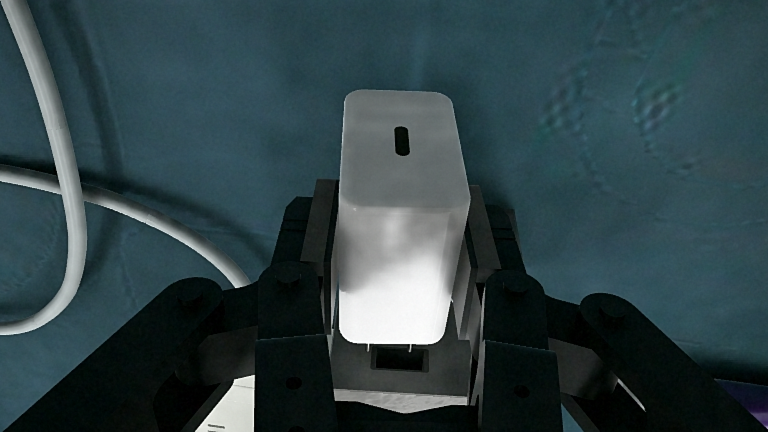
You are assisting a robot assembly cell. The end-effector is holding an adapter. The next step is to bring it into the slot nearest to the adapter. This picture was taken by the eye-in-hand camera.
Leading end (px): (388, 344)
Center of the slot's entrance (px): (399, 359)
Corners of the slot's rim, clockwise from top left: (376, 347), (424, 350), (424, 370), (374, 367)
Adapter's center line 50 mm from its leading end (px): (399, 225)
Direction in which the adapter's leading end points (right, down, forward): [-0.05, 0.74, 0.67]
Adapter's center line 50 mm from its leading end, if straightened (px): (395, 225)
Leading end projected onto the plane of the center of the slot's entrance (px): (388, 347)

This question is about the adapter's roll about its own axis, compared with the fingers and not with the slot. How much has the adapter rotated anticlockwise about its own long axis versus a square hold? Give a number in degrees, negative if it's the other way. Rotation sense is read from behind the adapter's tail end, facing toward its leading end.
+2

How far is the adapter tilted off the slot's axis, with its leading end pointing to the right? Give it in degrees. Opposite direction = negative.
-1

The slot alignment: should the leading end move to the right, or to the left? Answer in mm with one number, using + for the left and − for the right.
-3.8

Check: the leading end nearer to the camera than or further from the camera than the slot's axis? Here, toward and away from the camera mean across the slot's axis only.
Further

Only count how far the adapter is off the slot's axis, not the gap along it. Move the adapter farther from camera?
No
